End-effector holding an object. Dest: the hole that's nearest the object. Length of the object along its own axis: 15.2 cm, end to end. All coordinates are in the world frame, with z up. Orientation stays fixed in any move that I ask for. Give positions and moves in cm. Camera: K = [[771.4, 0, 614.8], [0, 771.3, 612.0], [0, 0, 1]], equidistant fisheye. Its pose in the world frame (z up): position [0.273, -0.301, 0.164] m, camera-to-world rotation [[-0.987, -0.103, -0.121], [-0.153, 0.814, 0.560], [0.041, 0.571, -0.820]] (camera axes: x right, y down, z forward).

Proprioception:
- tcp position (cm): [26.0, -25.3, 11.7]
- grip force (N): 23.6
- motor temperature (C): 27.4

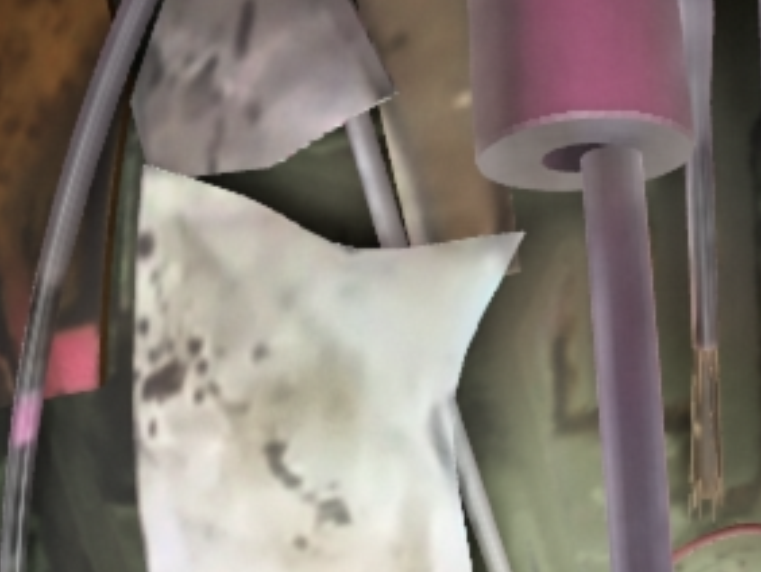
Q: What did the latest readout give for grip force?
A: 23.6 N
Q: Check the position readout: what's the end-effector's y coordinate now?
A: -25.3 cm
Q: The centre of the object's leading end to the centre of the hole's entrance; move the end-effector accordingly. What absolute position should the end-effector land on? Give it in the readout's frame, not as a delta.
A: [26.2, -25.3, 11.5]
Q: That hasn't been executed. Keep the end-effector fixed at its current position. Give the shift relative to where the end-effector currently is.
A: [0.0, 0.0, 0.0]
